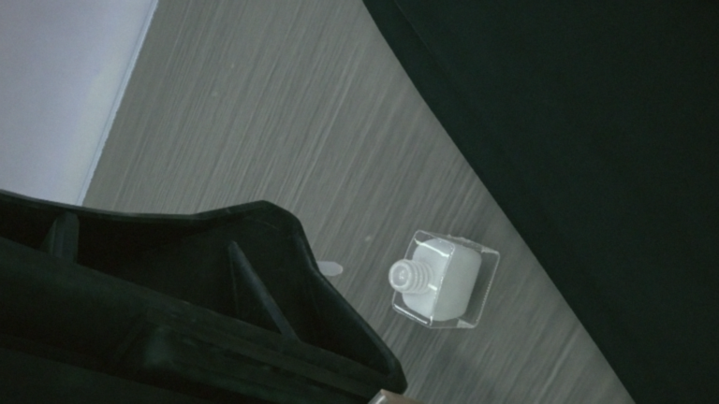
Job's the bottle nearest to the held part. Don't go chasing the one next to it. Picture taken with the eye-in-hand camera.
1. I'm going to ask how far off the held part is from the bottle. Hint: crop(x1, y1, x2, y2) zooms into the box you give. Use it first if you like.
crop(270, 200, 450, 380)
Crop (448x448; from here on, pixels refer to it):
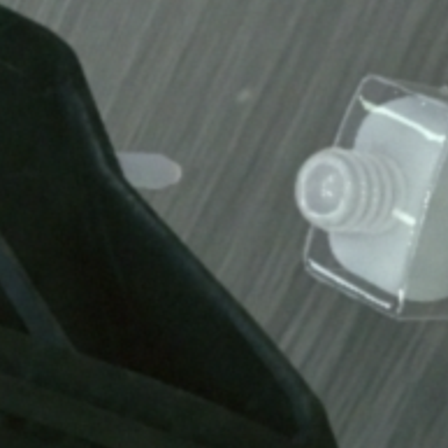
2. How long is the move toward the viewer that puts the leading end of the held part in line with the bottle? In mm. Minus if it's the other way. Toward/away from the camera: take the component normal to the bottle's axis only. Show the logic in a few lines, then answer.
Leading end at (174, 173), bottle at (321, 188)
Gap along the axis ≈ 32.6 mm
Pushed straight in, it lands at (338, 188)
Its miss has a component of 16.9 px toward the viewer
Scale that way ≈ 5.48 px/mm
Offset = 16.9 / 5.48 = 3.1 mm
Final answer: -3.1
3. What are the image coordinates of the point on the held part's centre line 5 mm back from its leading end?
(148, 170)
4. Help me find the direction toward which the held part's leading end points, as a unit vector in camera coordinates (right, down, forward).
[0.64, 0.14, 0.76]
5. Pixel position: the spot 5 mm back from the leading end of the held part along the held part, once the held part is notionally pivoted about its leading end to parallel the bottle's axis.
(146, 170)
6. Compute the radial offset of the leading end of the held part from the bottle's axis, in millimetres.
3.1 mm
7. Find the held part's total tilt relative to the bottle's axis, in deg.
3 degrees
